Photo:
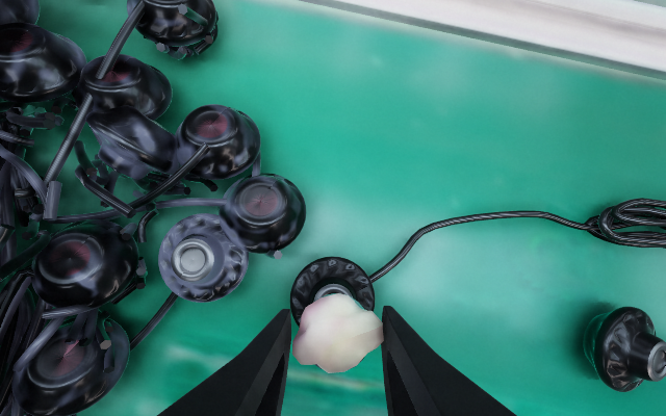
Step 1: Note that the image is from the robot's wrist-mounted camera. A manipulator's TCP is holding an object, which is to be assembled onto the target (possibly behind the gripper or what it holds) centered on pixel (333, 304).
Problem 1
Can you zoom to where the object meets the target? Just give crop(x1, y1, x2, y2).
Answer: crop(270, 240, 410, 380)
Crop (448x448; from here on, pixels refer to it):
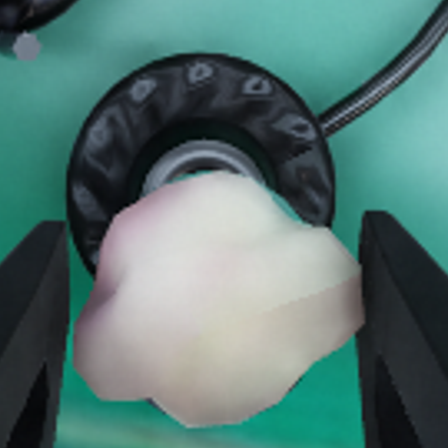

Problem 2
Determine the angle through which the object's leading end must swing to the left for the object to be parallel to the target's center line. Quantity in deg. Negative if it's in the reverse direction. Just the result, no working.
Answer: 3.9

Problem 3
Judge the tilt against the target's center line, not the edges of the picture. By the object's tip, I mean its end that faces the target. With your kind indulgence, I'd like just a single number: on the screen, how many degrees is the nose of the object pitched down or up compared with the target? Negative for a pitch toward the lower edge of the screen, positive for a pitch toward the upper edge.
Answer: +3.9°

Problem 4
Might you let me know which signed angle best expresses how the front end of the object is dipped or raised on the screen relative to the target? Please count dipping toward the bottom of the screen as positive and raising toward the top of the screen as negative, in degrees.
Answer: -3.9°

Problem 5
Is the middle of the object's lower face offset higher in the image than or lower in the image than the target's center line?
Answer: Lower

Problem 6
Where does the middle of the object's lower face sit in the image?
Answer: (212,280)

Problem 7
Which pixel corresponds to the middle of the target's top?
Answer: (205,207)

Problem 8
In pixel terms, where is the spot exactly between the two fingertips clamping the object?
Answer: (212,257)

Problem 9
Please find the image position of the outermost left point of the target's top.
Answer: (136,208)

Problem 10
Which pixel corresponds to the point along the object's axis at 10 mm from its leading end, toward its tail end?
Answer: (210,313)

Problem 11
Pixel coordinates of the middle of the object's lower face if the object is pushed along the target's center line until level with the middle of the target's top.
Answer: (205,238)

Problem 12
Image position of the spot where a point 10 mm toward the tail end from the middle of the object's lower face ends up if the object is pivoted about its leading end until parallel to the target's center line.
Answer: (217,307)
